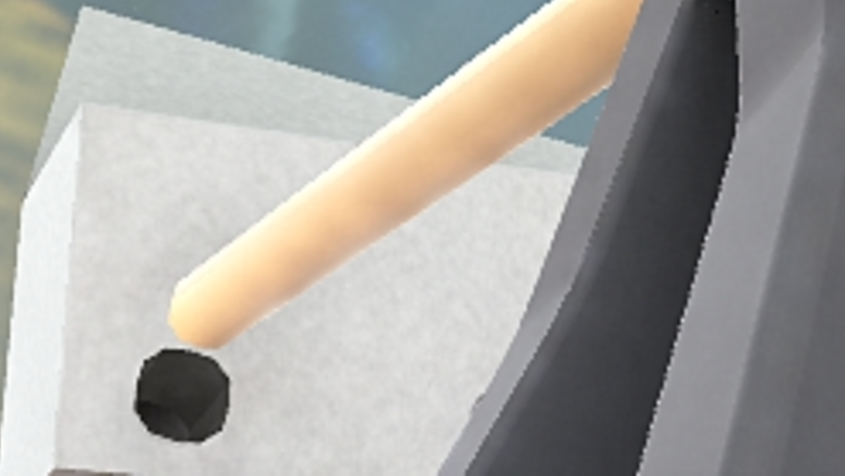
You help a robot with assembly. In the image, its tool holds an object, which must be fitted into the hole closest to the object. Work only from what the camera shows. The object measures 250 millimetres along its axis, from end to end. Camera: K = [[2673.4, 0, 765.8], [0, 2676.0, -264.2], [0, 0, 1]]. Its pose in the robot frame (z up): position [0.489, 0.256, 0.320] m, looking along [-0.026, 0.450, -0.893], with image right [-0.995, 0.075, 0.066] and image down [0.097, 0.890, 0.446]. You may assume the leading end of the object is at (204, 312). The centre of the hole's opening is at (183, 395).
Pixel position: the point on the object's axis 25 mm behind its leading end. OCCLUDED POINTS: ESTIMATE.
(288, 252)
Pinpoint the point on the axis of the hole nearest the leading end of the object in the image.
(232, 332)
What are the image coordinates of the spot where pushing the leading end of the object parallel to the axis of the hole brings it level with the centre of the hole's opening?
(155, 376)
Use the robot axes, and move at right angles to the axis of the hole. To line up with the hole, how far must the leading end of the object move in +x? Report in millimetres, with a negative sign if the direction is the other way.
-2.5
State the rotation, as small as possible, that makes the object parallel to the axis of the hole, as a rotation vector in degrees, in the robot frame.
[9, -4, 3]
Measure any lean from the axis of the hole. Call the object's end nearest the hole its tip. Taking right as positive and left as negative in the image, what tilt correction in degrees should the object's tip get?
2°
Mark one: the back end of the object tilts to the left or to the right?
right
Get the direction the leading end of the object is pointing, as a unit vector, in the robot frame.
[0.48, 0.67, -0.57]
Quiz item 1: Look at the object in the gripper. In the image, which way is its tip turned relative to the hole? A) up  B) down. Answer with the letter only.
A
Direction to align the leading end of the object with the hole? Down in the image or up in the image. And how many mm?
1.5 mm down
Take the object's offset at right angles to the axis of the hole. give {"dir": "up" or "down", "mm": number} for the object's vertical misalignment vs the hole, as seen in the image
{"dir": "up", "mm": 1.5}
